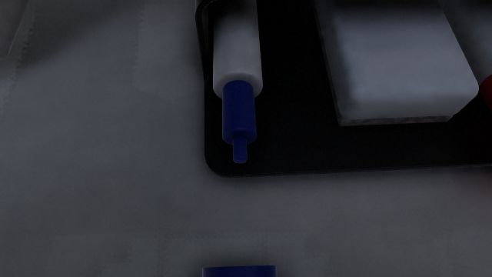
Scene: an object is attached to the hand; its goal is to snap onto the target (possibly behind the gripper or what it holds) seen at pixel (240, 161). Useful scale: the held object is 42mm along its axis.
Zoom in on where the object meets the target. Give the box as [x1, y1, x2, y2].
[140, 67, 350, 277]
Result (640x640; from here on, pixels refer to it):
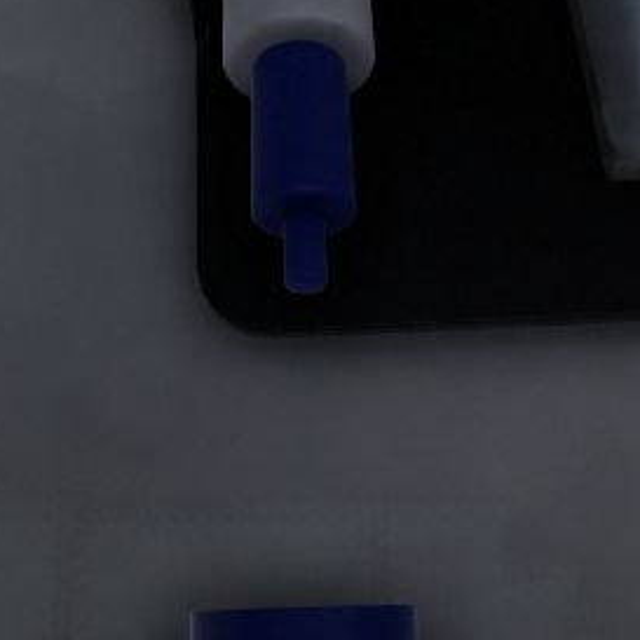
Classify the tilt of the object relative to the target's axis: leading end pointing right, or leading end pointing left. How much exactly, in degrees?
Right, 1°
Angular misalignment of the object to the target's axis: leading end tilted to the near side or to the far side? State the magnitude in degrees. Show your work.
If it were straight, the object would be seen about 83° from end-on
It's seen about 89° from end-on
Its rear end leans 89 - 83 = 6° to the far side, so its leading end points to the near side
Final answer: Near side, 6°
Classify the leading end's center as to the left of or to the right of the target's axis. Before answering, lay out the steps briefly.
Leading end at (304, 609), target at (306, 287)
Gap along the axis ≈ 30.7 mm
Pushed straight on, it lands at (290, 278)
Its miss has a component of 15.2 px left
Scale that way ≈ 10.01 px/mm
Offset = 15.2 / 10.01 = 1.5 mm
Final answer: Left
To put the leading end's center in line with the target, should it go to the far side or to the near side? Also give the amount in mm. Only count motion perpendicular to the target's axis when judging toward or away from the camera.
Far side, 2.4 mm
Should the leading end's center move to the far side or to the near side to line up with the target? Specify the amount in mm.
Far side, 2.4 mm
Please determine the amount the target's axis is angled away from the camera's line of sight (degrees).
66°
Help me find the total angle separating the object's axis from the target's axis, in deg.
6°
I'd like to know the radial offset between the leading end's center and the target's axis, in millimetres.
2.9 mm
